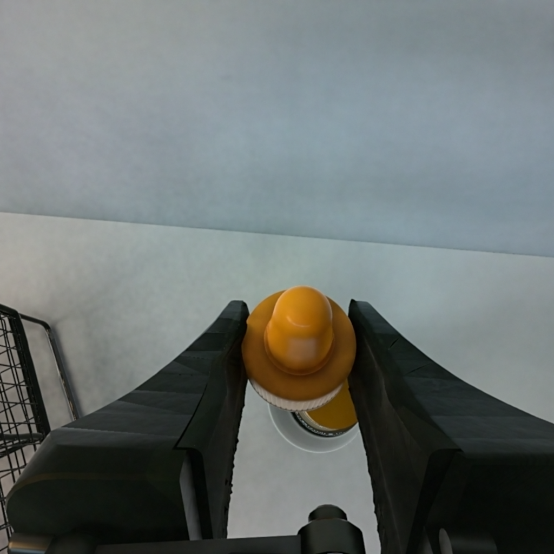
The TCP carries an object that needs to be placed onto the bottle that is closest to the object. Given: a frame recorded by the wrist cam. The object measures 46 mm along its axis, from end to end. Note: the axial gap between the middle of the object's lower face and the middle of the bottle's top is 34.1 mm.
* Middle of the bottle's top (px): [334, 393]
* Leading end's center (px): [296, 357]
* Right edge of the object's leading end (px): [348, 356]
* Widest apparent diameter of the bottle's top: 71 px
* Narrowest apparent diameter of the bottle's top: 66 px
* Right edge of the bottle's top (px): [368, 393]
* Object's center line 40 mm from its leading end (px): [304, 317]
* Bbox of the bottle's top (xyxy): [301, 359, 367, 429]
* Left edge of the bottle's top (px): [300, 393]
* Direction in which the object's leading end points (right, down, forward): [0.01, 0.40, 0.92]
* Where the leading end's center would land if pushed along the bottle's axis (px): [293, 367]

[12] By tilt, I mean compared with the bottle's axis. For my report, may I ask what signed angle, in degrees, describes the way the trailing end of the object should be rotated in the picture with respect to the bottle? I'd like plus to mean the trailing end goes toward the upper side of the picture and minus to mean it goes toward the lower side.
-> -5°

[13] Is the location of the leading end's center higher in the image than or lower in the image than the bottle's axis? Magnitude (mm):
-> Higher, 9 mm

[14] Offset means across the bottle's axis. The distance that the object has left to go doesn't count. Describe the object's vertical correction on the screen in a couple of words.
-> Move it down
